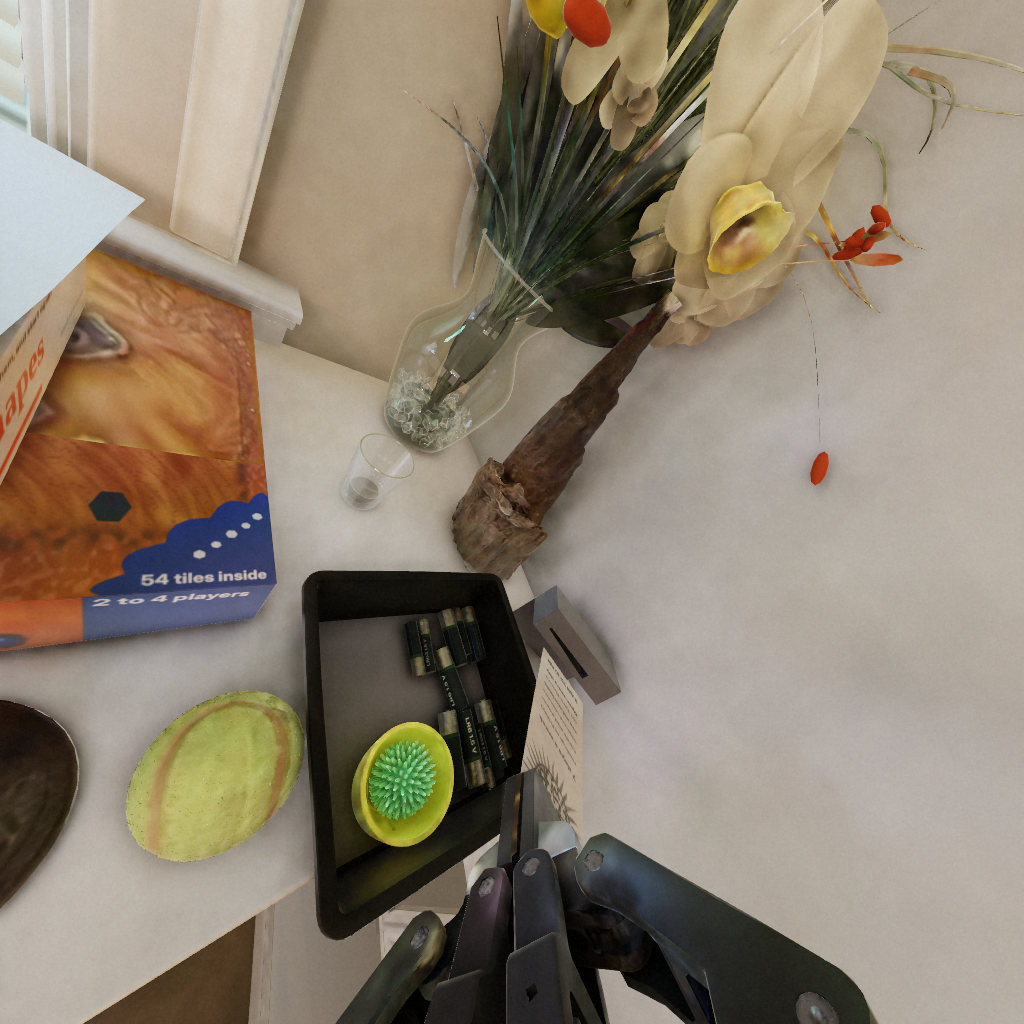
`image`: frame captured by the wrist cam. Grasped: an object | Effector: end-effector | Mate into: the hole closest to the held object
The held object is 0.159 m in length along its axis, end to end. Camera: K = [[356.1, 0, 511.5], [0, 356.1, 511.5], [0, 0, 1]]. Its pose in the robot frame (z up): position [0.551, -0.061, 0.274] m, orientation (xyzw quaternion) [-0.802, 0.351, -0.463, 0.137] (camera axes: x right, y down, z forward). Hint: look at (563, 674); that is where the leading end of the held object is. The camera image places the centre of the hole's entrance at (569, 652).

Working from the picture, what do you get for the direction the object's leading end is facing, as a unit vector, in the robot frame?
[0.88, -0.23, -0.42]

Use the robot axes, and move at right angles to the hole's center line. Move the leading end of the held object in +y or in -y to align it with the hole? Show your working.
Move right ≈ 6.4 mm, along [0.26, -0.62, 0.75]
Move away from the camera ≈ 2.3 mm, along [-0.20, -0.79, -0.58]
y: 6.4 × -0.62 + 2.3 × -0.79 = -5.8 mm
Answer: -y

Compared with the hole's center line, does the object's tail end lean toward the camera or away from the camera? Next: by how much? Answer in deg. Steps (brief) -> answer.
If it were straight, the object would be seen about 38° from end-on
It's seen about 24° from end-on
Its tail end leans 38 - 24 = 14° toward the camera, so its leading end points away from the camera
Answer: 14° toward

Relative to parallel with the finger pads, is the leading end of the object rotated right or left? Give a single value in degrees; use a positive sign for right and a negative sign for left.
5

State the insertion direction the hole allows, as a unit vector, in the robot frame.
[0.95, 0.00, -0.33]

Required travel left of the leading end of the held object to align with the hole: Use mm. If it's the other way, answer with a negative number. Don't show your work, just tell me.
-6.4

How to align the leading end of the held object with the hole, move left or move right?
Right

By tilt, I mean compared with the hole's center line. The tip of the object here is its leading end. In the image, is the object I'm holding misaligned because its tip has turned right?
Yes

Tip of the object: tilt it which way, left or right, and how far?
3° to the left

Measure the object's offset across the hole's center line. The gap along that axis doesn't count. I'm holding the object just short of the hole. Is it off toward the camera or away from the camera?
It's off toward the camera.

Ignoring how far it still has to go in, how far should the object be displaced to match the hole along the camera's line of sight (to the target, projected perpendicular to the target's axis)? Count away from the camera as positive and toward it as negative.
+2.3 mm
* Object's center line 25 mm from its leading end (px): (562, 690)
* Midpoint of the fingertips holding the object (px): (532, 796)
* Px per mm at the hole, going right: 1.1
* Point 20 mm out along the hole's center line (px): (570, 667)
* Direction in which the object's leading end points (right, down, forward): [0.17, 0.01, 0.99]
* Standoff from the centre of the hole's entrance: 32.0 mm
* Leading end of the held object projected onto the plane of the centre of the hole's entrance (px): (561, 650)
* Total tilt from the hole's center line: 15°
